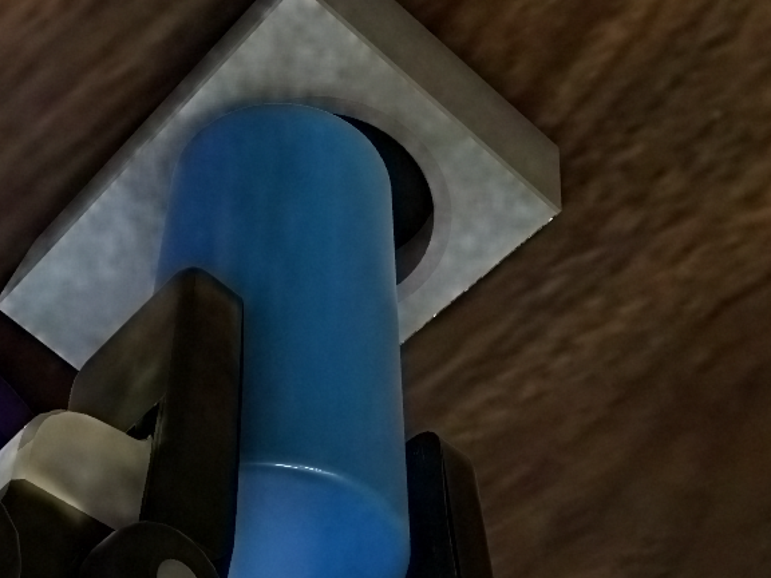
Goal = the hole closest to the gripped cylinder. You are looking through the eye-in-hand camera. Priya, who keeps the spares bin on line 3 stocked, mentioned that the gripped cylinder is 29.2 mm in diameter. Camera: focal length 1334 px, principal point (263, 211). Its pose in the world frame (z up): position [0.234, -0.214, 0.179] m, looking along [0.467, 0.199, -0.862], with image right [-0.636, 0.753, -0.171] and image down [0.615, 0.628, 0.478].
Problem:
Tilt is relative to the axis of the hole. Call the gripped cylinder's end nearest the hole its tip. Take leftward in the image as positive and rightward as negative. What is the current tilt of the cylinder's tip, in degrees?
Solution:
9°

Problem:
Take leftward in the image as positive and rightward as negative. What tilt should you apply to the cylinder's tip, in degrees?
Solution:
-9°

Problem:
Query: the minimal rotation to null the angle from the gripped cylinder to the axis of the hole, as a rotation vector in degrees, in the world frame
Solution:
[11, -2, 0]

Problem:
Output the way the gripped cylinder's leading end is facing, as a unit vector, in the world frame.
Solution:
[-0.04, -0.20, -0.98]

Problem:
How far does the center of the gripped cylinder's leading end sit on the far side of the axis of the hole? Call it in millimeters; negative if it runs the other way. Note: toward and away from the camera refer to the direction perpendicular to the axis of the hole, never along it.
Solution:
-3.4

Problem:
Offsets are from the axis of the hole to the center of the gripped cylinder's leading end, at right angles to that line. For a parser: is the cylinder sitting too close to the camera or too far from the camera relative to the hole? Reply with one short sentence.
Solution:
It is too close to the camera.

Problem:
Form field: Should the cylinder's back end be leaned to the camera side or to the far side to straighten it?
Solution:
The back end should be leaned 7° to the camera side.

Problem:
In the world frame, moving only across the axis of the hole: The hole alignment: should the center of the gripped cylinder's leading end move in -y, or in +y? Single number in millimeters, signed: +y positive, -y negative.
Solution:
+7.2

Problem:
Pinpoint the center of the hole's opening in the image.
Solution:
(324, 212)

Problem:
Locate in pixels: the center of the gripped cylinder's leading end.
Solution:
(281, 191)

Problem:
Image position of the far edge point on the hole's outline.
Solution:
(296, 299)

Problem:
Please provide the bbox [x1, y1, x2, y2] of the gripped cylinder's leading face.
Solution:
[171, 99, 391, 274]

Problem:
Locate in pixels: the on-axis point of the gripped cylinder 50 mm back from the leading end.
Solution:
(265, 482)

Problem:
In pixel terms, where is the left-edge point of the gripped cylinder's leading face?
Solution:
(173, 169)

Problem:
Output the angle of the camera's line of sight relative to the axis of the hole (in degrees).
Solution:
30°

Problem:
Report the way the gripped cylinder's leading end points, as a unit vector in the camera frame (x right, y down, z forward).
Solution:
[0.04, -0.61, 0.79]

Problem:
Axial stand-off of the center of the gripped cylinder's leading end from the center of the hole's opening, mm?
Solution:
3.9 mm

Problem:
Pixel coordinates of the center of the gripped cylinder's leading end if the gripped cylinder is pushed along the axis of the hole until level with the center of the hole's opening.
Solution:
(285, 178)

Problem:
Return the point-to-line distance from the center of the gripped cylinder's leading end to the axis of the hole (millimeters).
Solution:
7.2 mm
